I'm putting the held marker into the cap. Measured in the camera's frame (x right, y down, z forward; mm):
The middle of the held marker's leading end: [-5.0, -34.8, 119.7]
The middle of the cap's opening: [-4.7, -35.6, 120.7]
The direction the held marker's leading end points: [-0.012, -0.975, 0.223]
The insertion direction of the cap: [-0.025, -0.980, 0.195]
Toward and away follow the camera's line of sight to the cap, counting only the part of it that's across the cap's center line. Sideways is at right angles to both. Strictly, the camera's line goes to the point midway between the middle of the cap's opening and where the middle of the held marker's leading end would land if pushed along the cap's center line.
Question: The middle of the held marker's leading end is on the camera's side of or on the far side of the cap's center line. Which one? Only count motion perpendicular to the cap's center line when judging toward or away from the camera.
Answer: camera's side
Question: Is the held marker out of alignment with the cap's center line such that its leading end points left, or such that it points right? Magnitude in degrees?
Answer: 0.8° right
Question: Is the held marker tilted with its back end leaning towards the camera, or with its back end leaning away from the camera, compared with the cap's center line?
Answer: towards
